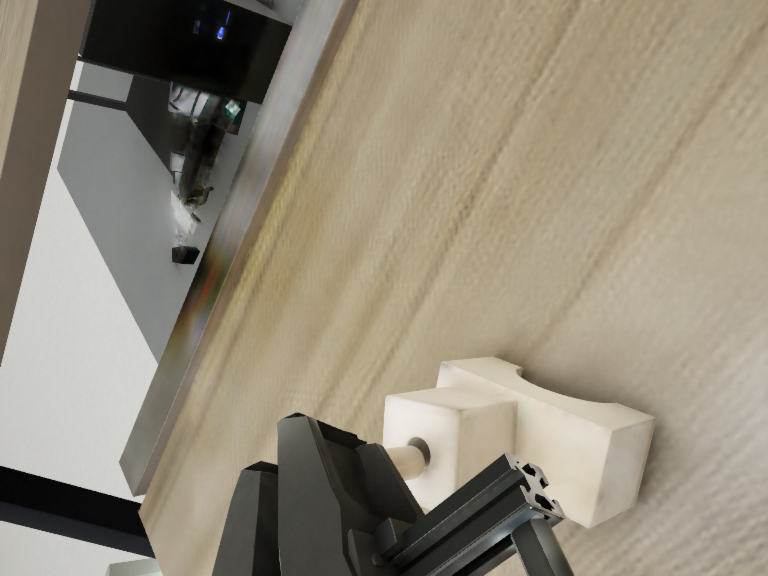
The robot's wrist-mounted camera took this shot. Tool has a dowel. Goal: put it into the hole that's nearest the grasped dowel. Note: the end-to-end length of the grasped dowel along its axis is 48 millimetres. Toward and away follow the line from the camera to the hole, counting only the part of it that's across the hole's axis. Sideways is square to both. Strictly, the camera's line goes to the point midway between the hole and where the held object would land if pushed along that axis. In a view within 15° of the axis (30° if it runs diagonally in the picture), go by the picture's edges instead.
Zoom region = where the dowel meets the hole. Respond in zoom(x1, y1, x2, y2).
zoom(350, 410, 450, 510)
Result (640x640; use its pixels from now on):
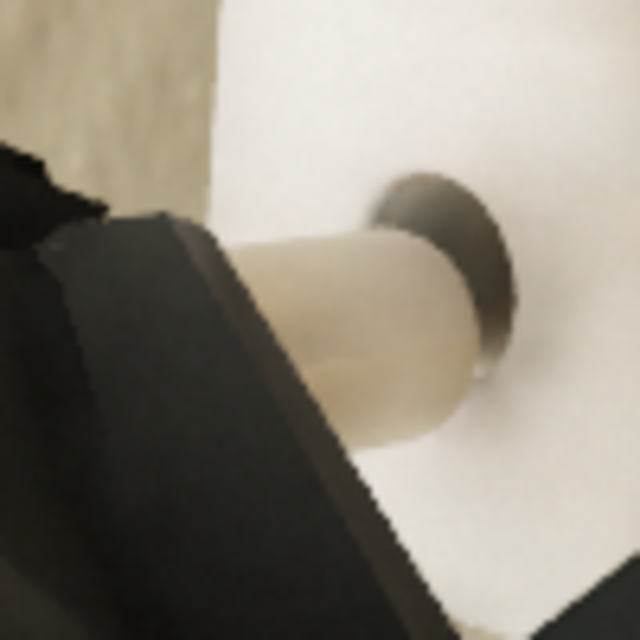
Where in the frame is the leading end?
(393, 334)
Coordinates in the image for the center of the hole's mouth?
(430, 281)
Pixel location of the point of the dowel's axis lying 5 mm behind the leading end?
(334, 343)
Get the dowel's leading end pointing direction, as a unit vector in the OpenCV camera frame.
[0.55, 0.14, 0.83]
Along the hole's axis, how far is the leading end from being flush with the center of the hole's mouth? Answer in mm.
3.2 mm
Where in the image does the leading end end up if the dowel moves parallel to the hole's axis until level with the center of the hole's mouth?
(441, 321)
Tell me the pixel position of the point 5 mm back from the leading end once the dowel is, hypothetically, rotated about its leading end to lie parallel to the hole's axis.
(315, 353)
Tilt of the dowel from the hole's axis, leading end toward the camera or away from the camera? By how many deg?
Away, 13°
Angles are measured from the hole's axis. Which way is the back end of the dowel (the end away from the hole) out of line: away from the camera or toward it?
Toward it
